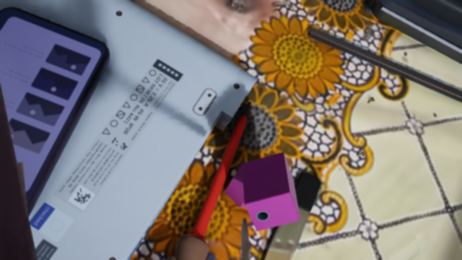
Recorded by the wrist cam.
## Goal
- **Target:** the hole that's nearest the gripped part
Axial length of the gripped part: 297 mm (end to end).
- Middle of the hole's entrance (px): (262, 216)
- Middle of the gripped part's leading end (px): (244, 218)
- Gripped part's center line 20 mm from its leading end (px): (245, 241)
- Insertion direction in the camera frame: [-0.02, -0.57, 0.82]
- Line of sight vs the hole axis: 44.3 degrees
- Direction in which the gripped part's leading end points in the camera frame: [0.00, -0.42, 0.91]
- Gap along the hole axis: 0.10 cm
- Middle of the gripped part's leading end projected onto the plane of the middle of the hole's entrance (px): (244, 217)
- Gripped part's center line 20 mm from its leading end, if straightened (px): (246, 246)
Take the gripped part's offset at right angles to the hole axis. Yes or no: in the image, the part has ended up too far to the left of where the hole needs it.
Yes
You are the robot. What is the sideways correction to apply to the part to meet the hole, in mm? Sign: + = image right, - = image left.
+9.8 mm
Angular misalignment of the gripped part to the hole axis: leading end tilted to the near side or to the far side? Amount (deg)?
Far side, 10.0 degrees
